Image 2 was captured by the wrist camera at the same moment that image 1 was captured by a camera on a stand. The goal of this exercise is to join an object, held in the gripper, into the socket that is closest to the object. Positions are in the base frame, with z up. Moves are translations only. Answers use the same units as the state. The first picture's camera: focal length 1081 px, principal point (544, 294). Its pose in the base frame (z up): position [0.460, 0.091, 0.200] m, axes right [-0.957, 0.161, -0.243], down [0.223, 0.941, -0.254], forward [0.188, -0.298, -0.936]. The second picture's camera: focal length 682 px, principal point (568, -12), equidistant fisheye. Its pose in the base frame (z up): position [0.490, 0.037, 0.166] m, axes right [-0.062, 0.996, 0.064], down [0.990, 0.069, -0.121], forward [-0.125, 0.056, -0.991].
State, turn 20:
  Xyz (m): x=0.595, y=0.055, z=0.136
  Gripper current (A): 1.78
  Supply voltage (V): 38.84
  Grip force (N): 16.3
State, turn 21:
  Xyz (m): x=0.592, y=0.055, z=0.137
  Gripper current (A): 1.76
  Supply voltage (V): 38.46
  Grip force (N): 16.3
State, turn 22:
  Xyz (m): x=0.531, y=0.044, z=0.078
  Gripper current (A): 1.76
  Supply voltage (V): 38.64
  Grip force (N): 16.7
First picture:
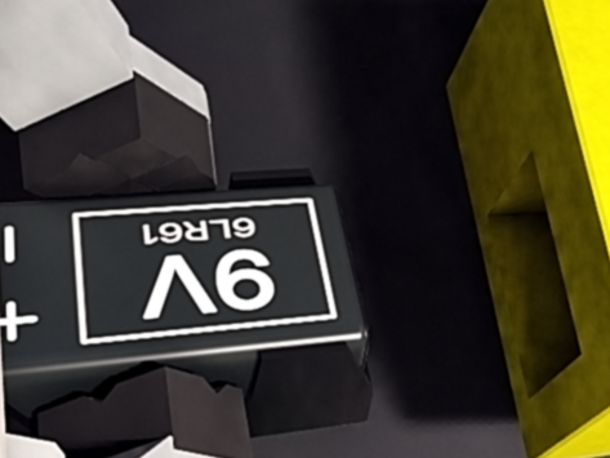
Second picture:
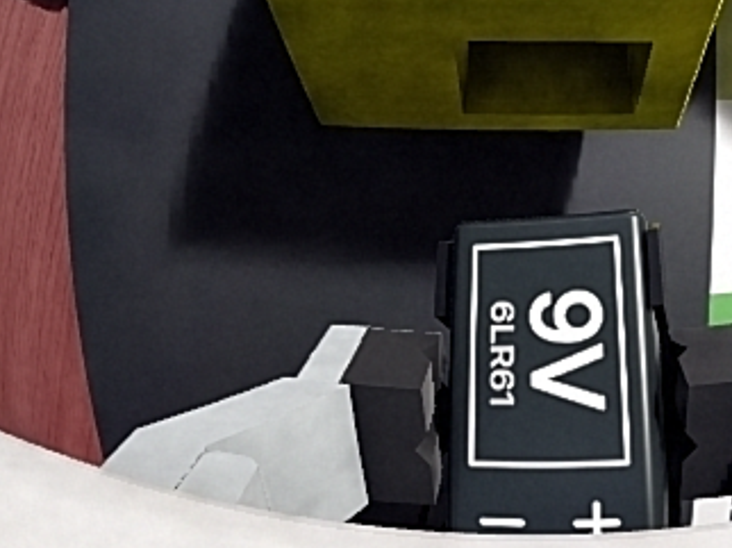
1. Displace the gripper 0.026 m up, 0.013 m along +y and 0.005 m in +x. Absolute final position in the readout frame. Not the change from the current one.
x=0.536, y=0.057, z=0.104
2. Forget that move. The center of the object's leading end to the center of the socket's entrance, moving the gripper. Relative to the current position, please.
x=-0.021, y=-0.002, z=-0.015
